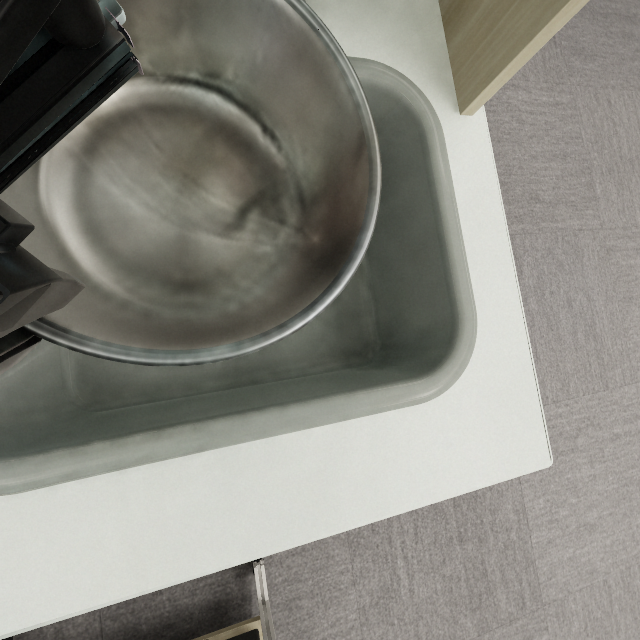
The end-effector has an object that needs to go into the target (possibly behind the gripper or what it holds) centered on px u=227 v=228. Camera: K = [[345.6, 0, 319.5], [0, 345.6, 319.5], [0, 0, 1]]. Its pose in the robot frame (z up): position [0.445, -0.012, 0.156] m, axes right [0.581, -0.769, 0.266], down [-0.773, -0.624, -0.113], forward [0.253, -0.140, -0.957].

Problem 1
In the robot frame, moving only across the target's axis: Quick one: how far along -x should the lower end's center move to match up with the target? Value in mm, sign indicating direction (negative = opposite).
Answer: -7.5

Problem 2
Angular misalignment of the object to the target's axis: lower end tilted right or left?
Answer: left

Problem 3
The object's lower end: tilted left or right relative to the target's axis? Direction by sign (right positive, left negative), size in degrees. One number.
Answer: -4

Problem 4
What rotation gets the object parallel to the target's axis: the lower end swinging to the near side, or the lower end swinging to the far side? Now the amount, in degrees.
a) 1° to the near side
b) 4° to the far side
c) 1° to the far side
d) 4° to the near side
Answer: d

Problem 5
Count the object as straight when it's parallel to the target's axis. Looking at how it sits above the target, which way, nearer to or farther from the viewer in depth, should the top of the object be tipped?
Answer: Away from the viewer

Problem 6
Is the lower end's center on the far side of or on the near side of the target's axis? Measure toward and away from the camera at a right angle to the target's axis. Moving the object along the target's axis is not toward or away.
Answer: far side

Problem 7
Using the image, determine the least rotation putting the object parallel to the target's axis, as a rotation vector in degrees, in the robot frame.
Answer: [-5, 0, 0]

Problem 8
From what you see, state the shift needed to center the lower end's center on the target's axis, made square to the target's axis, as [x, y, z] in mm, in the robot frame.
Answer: [7.5, -14.2, 0.0]

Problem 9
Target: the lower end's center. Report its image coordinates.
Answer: (185, 206)

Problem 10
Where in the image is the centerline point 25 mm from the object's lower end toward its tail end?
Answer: (183, 177)

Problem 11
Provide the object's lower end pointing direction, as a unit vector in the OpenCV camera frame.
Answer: [-0.33, 0.06, 0.94]

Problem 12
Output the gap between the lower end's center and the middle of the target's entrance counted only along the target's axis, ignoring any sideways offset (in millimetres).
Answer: 12.1

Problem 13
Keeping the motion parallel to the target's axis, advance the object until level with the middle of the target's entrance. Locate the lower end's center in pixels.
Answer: (188, 218)
